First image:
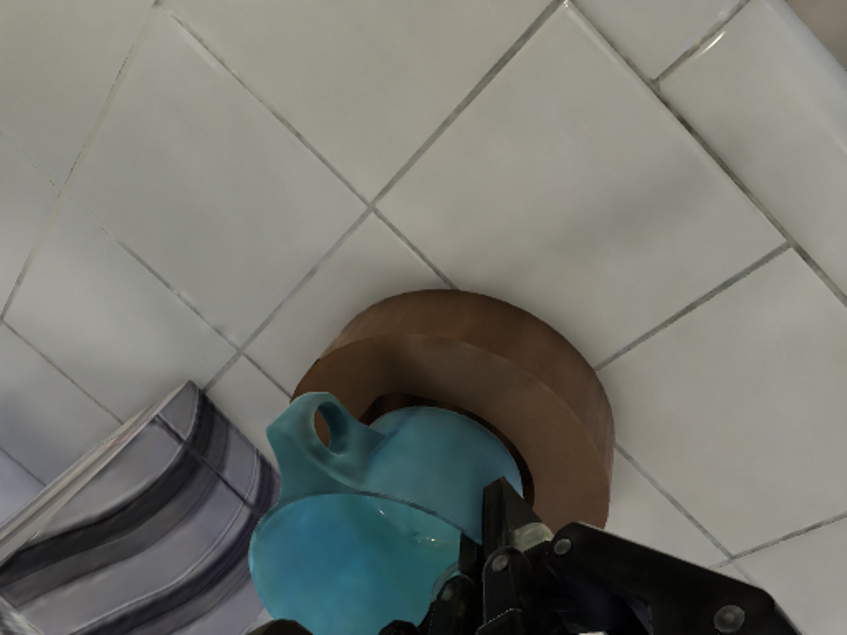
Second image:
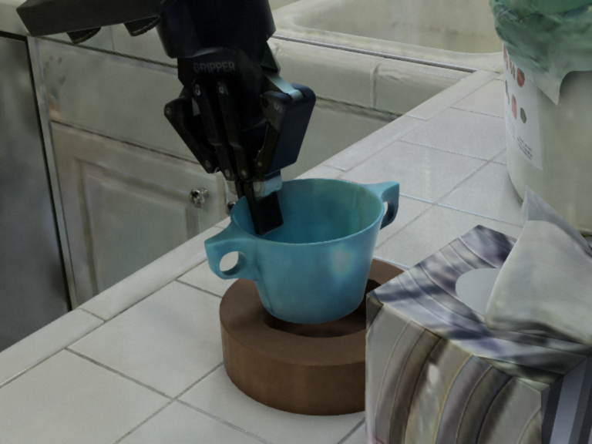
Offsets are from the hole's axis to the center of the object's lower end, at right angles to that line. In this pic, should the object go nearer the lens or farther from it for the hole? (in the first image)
Farther
